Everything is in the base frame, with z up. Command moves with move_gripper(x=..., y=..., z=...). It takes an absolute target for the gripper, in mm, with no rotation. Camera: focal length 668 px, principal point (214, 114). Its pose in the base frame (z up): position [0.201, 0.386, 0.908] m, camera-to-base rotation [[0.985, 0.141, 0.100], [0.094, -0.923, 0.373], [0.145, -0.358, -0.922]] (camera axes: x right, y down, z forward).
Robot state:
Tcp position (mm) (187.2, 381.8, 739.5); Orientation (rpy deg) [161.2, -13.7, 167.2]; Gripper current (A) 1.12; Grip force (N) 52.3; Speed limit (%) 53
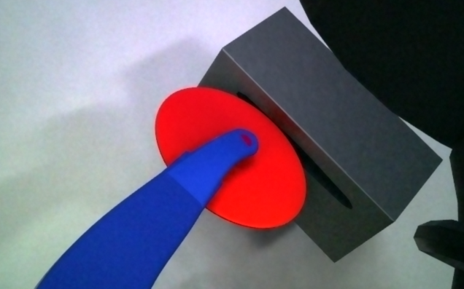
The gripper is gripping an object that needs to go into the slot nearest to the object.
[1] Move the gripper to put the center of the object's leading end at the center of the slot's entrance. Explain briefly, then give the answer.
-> Now at (187.2, 381.8, 739.5)
Move by (14.2, -11.9, -3.2)
x: 187.2 + 14.2 = 201.4
y: 381.8 - 11.9 = 369.9
z: 739.5 - 3.2 = 736.3
Answer: move_gripper(x=201.4, y=369.9, z=736.3)

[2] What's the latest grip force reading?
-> 52.3 N
